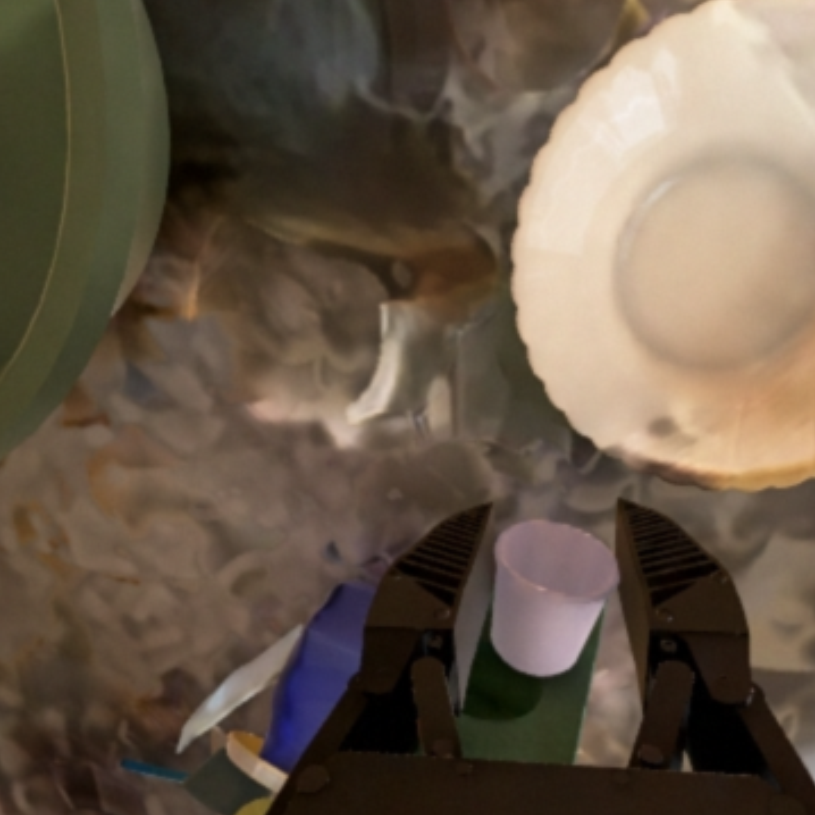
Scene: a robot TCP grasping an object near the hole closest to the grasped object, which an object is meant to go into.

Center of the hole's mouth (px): (484, 677)
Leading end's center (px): (533, 644)
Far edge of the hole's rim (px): (495, 643)
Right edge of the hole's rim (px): (542, 694)
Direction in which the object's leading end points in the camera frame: [-0.18, 0.88, 0.44]
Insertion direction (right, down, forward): [-0.21, 0.93, 0.31]
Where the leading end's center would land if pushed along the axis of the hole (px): (531, 654)
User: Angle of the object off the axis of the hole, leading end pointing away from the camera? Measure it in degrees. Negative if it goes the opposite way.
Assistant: 8
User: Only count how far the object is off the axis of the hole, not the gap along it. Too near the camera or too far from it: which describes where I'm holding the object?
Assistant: Too far from it.
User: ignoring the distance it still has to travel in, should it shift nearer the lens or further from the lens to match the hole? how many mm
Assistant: nearer the lens, 19 mm
